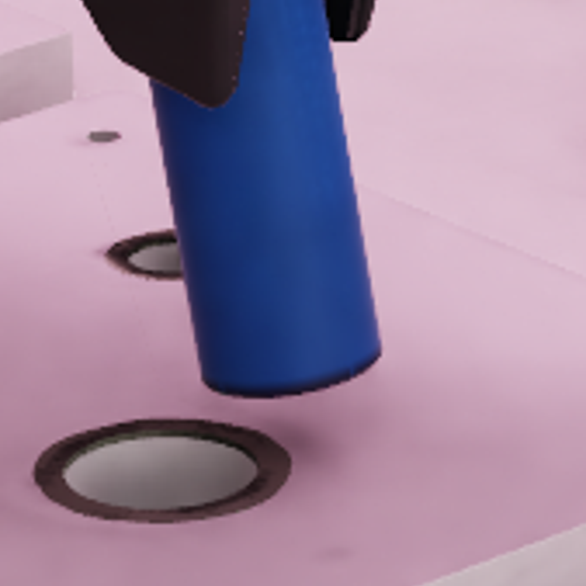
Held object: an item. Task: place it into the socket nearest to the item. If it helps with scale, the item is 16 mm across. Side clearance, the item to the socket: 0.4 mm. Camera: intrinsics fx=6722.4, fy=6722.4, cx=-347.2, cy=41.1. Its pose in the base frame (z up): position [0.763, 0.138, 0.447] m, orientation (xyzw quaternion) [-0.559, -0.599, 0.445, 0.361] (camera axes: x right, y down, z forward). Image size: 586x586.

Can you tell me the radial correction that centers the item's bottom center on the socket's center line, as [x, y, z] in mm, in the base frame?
[5.8, -11.5, 0.0]

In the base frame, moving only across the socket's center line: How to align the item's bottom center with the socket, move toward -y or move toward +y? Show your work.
Move to the right ≈ -11.8 mm, along [-0.05, 1.00, 0.00]
Move away from the viewer ≈ -5.2 mm, along [-1.00, -0.05, 0.00]
y: -11.8 × 1.0 + -5.2 × -0.05 = -11.5 mm
Answer: -y

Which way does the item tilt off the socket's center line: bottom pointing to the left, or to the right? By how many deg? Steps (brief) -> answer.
Bottom at (292, 369)
20 mm back along its center line: (254, 151)
If it were straight, that would be at (285, 155)
The difference has a component of 30.2 px to the left
At about 11.64 px/mm, that's 30.2 / 11.64 = 2.6 mm
Its back end leans asin(2.6 / 20) = 7° that way, so its bottom points to the right
Answer: Right, 7°

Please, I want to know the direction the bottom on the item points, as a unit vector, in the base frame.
[0.09, 0.13, -0.99]

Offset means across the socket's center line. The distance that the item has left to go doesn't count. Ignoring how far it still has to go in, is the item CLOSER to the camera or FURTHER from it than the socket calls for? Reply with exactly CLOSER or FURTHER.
FURTHER

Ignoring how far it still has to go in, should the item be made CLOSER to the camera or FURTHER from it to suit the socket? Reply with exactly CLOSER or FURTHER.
CLOSER

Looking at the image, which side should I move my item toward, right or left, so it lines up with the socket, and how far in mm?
Left, 11.8 mm
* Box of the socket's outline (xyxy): [63, 429, 257, 508]
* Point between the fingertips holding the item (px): (229, 50)
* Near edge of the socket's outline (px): (161, 509)
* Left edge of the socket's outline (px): (62, 472)
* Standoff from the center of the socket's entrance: 6.7 mm
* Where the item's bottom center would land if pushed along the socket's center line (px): (295, 440)
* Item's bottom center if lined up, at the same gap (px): (157, 397)
